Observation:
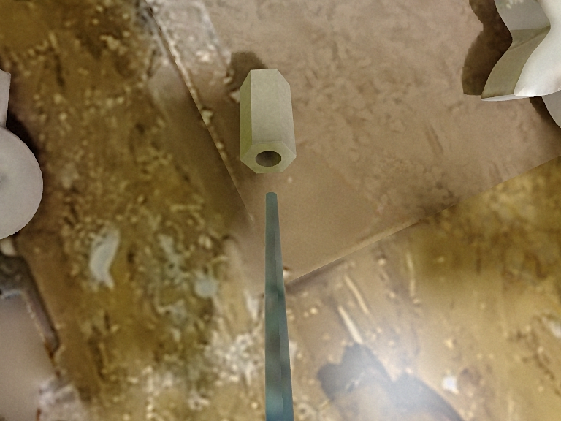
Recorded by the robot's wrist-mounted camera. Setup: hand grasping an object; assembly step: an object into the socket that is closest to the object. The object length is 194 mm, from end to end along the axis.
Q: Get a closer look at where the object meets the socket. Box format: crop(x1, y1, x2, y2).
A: crop(180, 120, 360, 300)
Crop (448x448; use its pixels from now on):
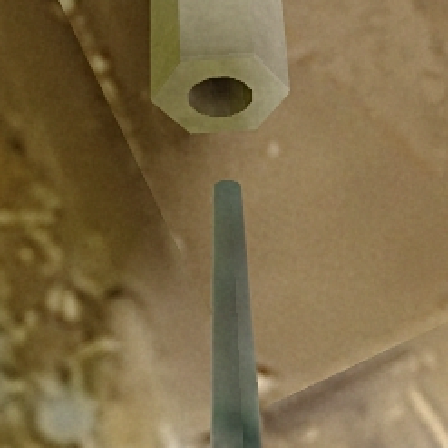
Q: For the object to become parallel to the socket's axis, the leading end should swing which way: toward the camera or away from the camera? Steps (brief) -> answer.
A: Leading end at [226, 188]
20 mm back along its center line: [232, 343]
If it were straight, that would be at [234, 346]
The difference has a component of 2.5 px toward the camera
At about 3.52 px/mm, that's 2.5 / 3.52 = 0.7 mm
Its rear end leans asin(0.7 / 20) = 2° that way, so its leading end points away from the camera
=> toward
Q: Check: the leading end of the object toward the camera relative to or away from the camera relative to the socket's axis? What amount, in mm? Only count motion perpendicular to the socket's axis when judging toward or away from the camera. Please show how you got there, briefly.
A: Leading end at [226, 188], socket at [220, 97]
Gap along the axis ≈ 11.9 mm
Pushed straight in, it lands at [222, 106]
Its miss has a component of 9.5 px away from the camera
Scale that way ≈ 4.88 px/mm
Offset = 9.5 / 4.88 = 1.9 mm
=> away, 1.9 mm
